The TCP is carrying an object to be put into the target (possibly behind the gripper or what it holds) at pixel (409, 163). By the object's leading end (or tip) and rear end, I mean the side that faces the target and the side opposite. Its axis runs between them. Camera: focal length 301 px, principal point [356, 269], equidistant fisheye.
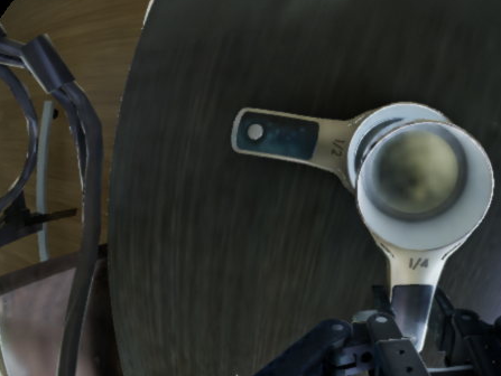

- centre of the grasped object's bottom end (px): [415, 172]
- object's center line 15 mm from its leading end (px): [422, 182]
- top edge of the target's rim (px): [409, 104]
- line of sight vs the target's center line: 11°
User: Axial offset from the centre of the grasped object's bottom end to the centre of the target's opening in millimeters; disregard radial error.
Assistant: Hard to tell when looking along the axis: about 16 to 34 mm. A side view would settle it.
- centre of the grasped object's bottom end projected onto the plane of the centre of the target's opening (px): [405, 170]
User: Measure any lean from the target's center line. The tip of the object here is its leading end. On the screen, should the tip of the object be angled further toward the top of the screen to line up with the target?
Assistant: No
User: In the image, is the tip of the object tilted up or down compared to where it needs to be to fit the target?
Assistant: up
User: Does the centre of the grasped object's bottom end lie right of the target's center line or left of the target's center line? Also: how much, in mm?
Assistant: 2.3 mm left
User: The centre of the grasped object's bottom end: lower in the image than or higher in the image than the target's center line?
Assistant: lower
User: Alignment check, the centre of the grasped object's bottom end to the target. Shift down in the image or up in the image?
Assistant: up
